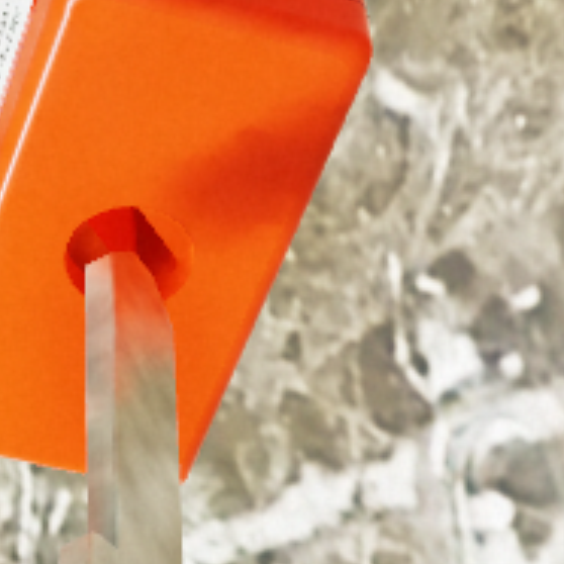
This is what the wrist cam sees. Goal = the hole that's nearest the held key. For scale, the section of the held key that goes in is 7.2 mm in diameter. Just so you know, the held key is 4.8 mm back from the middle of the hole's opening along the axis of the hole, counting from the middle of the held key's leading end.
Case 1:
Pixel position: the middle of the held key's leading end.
(128, 269)
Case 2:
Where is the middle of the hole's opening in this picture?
(129, 258)
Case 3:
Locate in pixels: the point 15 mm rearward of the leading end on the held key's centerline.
(132, 428)
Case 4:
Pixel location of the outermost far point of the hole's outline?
(132, 309)
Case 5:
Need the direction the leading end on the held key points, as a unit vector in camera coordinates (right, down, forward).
[-0.03, -0.70, 0.72]
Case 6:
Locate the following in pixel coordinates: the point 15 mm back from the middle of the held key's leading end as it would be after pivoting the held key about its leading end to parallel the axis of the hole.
(138, 430)
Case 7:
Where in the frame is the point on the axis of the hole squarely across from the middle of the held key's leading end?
(132, 305)
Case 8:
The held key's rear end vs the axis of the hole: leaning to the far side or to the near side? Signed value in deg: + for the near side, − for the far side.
0
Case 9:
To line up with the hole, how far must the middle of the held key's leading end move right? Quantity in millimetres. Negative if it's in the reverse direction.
0
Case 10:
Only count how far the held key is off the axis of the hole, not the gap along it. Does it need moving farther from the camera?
Yes.
